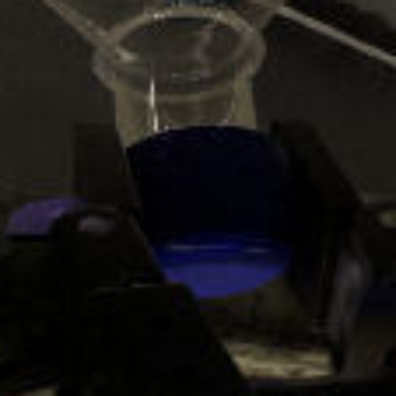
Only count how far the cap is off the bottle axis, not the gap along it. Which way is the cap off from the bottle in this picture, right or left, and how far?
Right, 1.5 mm

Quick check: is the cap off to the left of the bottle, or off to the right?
It's off to the right.

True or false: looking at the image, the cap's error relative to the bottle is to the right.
True

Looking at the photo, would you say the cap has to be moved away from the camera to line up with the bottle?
Yes

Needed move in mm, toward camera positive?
-5.4 mm
